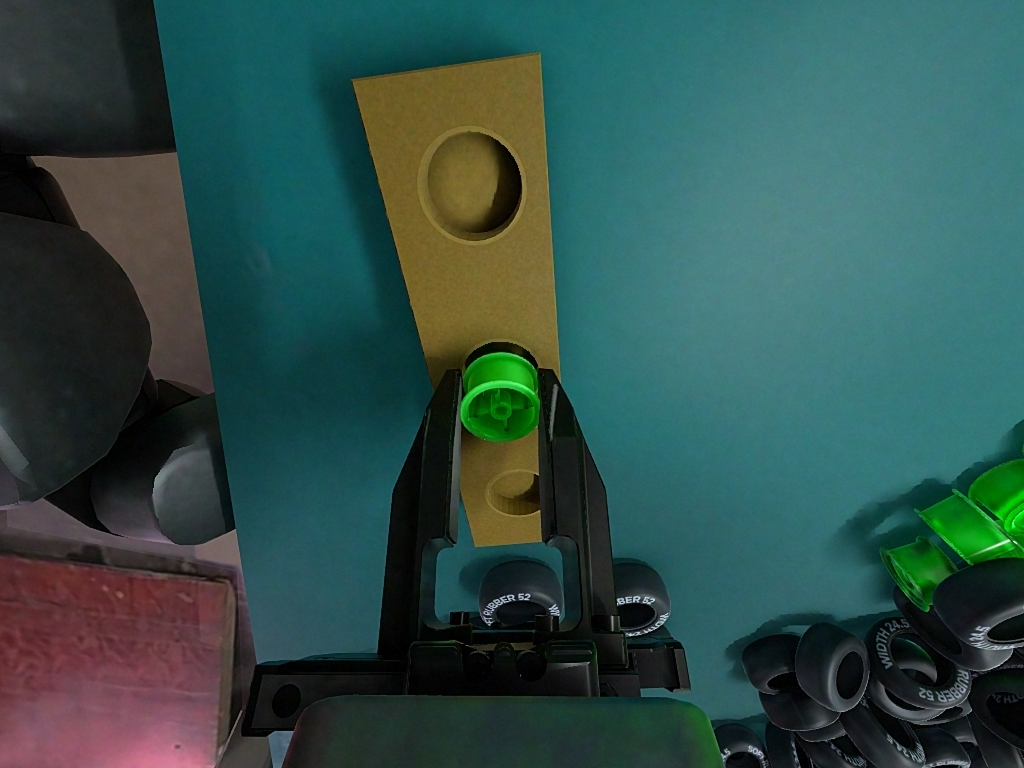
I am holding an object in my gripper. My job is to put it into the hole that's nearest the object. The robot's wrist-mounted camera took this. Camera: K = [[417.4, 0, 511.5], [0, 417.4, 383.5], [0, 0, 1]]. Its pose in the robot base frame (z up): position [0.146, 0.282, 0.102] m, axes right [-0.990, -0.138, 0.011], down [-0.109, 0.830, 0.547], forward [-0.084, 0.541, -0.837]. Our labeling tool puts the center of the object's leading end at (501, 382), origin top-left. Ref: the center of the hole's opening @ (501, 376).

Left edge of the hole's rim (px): (462, 375)
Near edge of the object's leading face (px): (501, 351)
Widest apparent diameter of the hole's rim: 78 px
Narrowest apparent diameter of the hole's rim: 66 px
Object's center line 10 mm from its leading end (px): (501, 401)
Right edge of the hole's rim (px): (539, 377)
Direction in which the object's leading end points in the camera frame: [-0.02, -0.62, 0.78]
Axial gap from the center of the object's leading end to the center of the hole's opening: 1.4 mm
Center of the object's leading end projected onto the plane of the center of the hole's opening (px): (501, 380)
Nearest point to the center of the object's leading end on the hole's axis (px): (500, 378)
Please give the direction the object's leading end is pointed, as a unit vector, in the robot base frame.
[0.03, -0.09, -1.00]
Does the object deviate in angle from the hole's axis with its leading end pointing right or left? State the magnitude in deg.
1 deg left
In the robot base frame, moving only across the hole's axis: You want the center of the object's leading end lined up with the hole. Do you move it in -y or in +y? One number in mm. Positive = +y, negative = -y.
-1.9
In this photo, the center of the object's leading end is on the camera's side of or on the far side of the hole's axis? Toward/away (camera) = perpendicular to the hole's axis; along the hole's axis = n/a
Far side
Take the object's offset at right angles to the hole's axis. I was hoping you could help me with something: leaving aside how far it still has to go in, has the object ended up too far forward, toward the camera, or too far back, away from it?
back
